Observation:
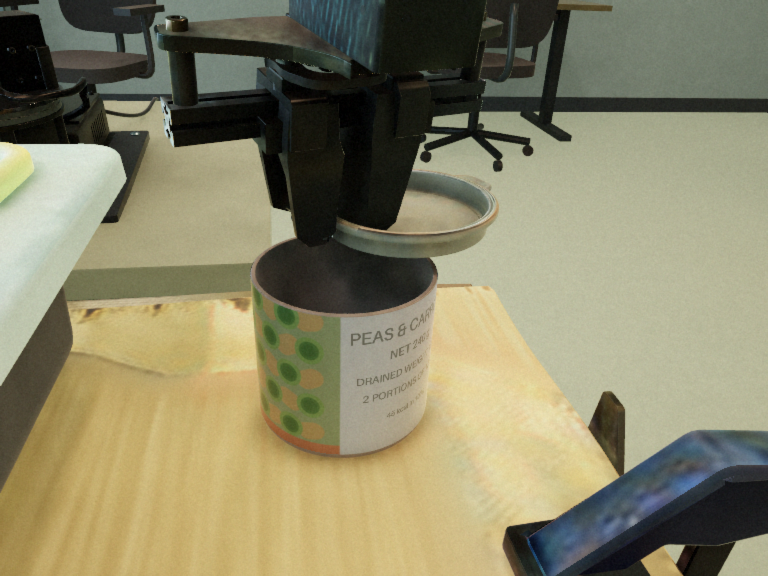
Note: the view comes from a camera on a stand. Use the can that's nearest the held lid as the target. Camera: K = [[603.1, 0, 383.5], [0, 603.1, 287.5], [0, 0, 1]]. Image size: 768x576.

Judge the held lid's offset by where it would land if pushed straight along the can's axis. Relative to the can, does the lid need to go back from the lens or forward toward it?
Forward toward the lens, 20 mm.
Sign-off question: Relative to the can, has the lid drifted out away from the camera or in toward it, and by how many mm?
Out away from the camera, 20 mm
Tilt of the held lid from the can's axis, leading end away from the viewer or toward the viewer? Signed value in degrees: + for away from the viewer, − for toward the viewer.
+1
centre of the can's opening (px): (344, 267)
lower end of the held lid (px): (404, 221)
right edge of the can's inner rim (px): (433, 271)
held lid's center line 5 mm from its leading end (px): (405, 208)
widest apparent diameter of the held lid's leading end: 164 px
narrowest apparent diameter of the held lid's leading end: 65 px
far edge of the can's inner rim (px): (349, 232)
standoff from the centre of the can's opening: 9 mm
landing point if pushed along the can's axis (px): (403, 245)
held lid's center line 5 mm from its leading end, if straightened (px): (405, 208)
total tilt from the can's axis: 1°
